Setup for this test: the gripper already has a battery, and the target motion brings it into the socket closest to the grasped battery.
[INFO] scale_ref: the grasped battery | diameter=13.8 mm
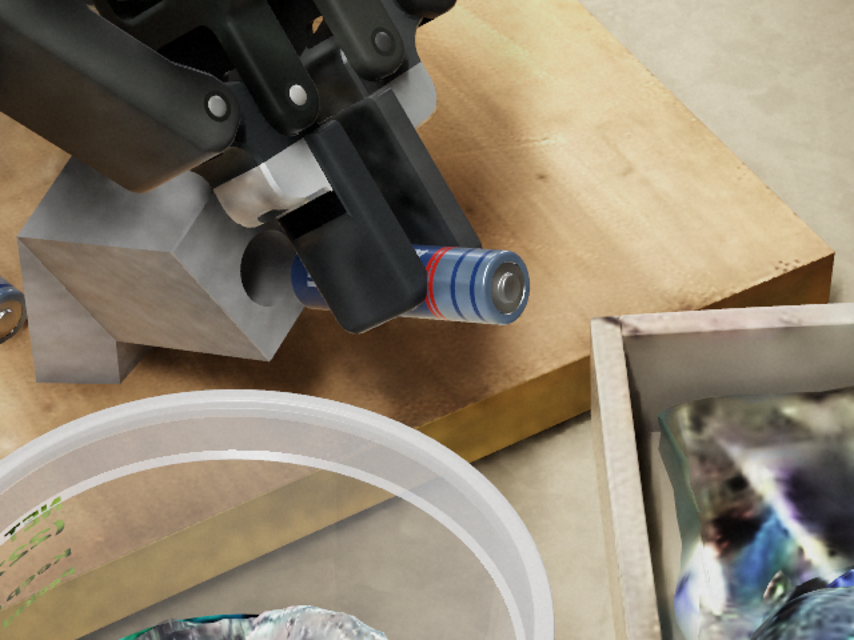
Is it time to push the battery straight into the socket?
Not yet. Swing the battery's tail end 3° towards the camera, pivoting on its leading end. Move the battery 5 mm towards the camera. Then slide it straight in.
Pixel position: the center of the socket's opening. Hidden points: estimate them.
(269, 268)
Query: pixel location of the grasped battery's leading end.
(313, 273)
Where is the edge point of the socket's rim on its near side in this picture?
(240, 265)
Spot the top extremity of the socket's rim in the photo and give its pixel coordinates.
(273, 229)
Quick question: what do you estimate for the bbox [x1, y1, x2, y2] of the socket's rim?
[240, 230, 297, 306]
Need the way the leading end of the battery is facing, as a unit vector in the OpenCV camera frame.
[-0.75, -0.06, 0.66]
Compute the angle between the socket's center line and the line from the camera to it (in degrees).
43°
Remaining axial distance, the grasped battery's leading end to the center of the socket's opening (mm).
8 mm
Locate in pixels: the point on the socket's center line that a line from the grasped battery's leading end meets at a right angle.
(296, 271)
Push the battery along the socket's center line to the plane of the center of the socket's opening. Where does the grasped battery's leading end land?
(286, 270)
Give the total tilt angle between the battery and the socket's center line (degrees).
4°
